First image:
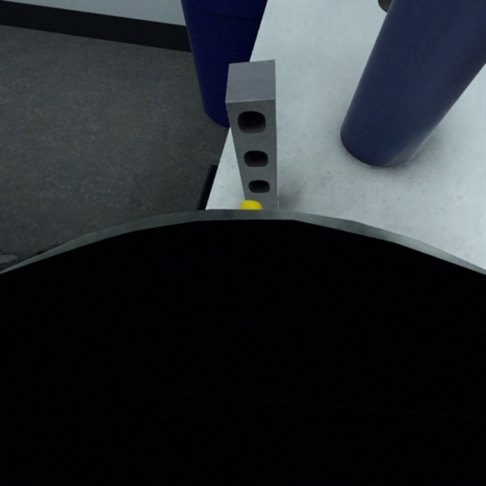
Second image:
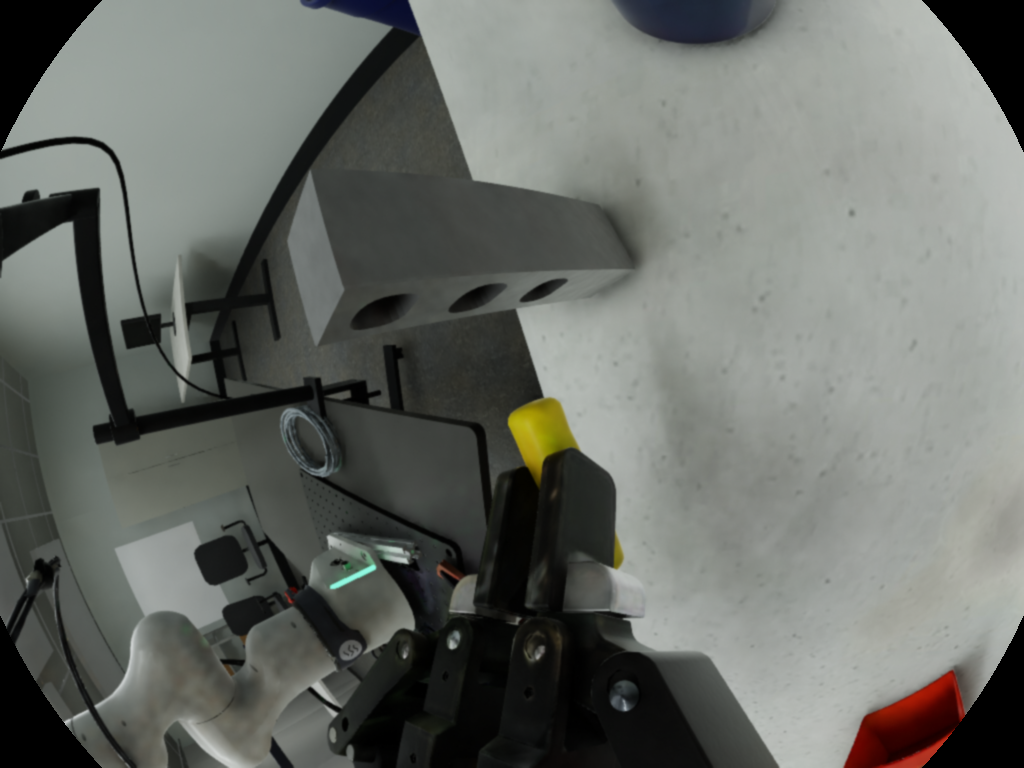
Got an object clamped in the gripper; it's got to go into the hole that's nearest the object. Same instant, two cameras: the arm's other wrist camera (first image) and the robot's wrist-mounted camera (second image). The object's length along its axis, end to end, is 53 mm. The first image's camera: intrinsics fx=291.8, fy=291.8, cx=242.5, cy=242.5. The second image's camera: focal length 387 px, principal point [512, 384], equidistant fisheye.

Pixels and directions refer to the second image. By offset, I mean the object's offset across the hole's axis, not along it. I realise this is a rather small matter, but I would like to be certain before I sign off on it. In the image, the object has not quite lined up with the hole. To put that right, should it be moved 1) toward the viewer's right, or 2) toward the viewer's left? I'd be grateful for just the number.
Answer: 2
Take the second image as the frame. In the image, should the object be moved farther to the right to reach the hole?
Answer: No
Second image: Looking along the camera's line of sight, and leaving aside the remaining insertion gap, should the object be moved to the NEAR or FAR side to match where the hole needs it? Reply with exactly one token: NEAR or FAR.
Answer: NEAR
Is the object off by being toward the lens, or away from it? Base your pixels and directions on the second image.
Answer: Away from the lens, 3.5 mm.
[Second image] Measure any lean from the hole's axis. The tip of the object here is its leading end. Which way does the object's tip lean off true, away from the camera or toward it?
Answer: Toward
